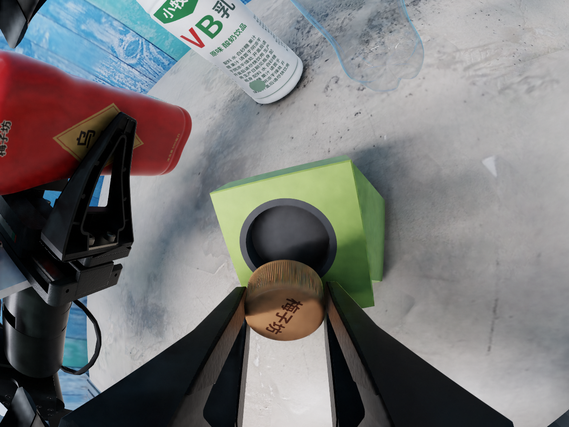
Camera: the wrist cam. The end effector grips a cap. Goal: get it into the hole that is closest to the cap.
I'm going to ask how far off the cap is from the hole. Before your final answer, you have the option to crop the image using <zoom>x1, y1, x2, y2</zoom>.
<zoom>180, 140, 410, 370</zoom>
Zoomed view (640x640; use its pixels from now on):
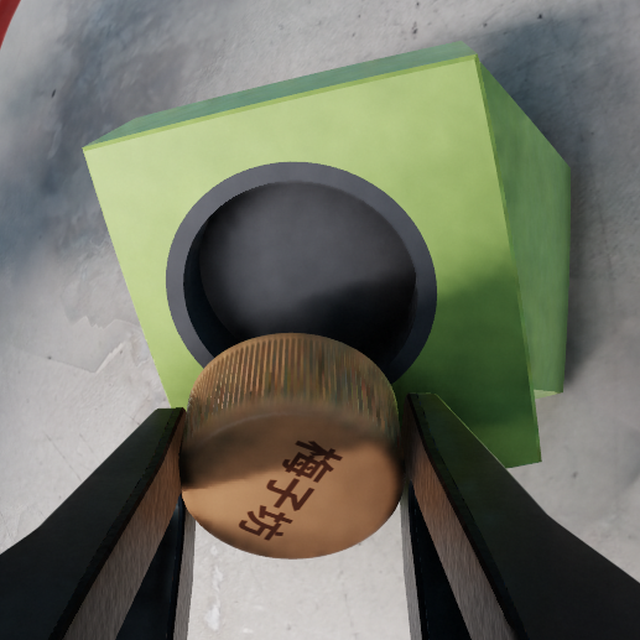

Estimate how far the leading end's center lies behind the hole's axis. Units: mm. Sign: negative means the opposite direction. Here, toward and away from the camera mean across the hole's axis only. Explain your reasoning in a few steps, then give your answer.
Leading end at (292, 418), hole at (298, 296)
Gap along the axis ≈ 4.3 mm
Pushed straight in, it lands at (296, 402)
Its miss has a component of 103.4 px away from the viewer
Scale that way ≈ 6.05 px/mm
Offset = 103.4 / 6.05 = 17.1 mm
=> 17.1

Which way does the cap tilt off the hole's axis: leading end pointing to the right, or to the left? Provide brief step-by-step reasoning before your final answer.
Leading end at (292, 418)
10 mm back along its center line: (291, 466)
If it were straight, that would be at (282, 459)
The difference has a component of 10.6 px to the right
At about 7.57 px/mm, that's 10.6 / 7.57 = 1.4 mm
Its tail end leans asin(1.4 / 10) = 8° that way, so its leading end points to the left
=> left

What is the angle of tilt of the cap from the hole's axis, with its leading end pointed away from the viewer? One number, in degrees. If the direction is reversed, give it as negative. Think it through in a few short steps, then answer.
If it were straight, the cap would be seen about 35° from end-on
It's seen about 40° from end-on
Its tail end leans 40 - 35 = 5° away from the viewer, so its leading end points toward the viewer
=> -5

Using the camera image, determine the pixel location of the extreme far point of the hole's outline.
(272, 392)
